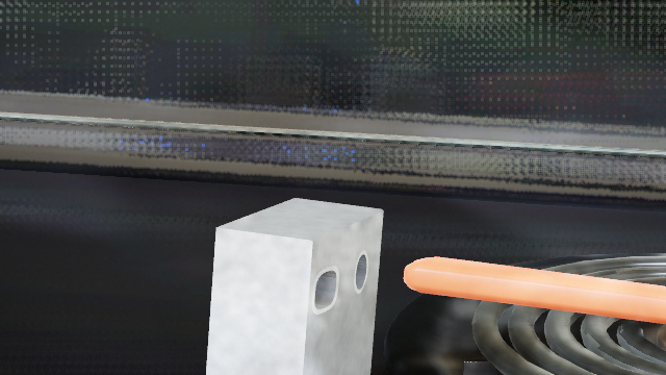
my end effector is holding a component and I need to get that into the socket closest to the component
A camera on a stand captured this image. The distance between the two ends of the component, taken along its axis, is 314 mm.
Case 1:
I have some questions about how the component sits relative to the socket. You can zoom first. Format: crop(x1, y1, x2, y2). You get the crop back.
crop(210, 45, 540, 375)
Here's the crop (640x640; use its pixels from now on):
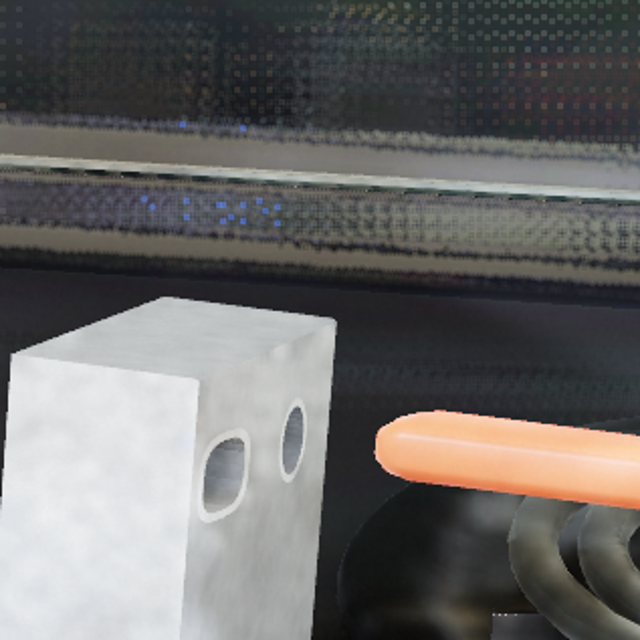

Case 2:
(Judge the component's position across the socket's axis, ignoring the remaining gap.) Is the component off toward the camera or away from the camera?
toward the camera

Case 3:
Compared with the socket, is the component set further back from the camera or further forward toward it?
Further forward

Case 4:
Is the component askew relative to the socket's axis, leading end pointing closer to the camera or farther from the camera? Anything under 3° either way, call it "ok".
Farther

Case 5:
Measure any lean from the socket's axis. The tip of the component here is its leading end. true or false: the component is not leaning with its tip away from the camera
false

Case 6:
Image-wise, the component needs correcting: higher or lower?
Lower

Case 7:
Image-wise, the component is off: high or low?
High

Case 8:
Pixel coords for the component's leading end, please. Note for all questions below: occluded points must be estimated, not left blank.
(387, 440)

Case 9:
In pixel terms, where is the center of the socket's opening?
(224, 475)

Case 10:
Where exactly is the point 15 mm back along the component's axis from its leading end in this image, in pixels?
(489, 453)

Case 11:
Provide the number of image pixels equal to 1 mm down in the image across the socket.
7.3

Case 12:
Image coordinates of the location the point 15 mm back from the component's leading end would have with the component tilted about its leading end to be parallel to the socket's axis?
(494, 455)

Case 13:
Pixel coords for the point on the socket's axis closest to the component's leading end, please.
(388, 498)

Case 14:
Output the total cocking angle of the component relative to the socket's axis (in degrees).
8
